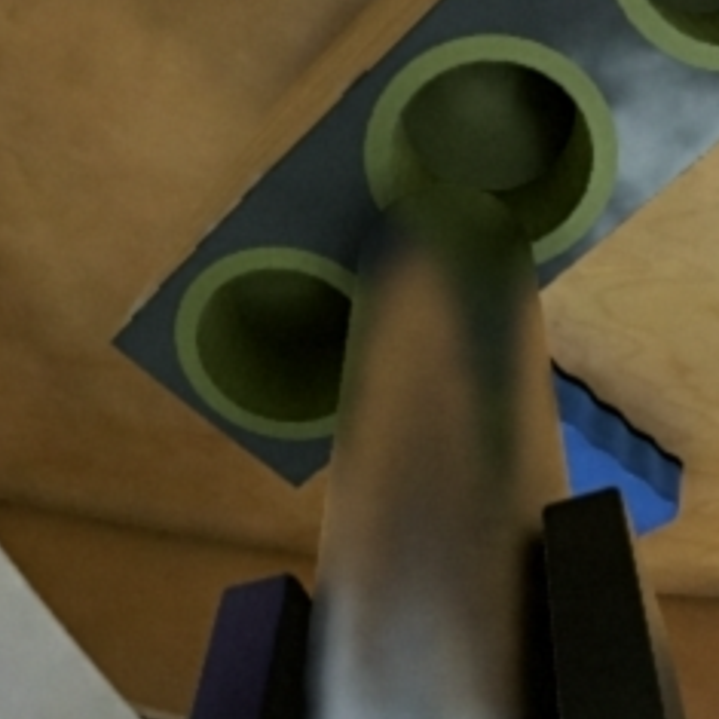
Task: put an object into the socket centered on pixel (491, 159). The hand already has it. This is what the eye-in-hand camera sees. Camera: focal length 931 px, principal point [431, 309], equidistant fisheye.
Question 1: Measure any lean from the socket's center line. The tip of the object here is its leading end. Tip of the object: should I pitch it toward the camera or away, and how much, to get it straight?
Away, 4.4°
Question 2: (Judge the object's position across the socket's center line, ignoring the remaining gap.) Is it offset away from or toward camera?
Away
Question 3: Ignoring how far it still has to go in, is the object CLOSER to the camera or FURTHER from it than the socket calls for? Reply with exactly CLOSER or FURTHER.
FURTHER
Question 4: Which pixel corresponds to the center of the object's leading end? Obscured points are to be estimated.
[446, 257]
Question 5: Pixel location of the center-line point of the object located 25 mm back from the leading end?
[447, 356]
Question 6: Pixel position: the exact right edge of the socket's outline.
[593, 160]
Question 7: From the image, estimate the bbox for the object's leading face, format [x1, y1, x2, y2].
[361, 180, 531, 327]
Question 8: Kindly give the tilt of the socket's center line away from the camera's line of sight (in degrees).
20.1
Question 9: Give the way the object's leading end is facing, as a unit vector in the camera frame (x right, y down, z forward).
[0.01, -0.55, 0.83]
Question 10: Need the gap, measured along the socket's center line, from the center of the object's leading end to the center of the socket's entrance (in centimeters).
0.15
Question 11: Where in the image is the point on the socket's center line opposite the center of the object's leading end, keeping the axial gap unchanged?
[491, 162]
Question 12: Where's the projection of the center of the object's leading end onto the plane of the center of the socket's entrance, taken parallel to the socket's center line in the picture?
[446, 253]
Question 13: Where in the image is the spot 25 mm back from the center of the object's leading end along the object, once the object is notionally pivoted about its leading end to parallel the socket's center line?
[441, 344]
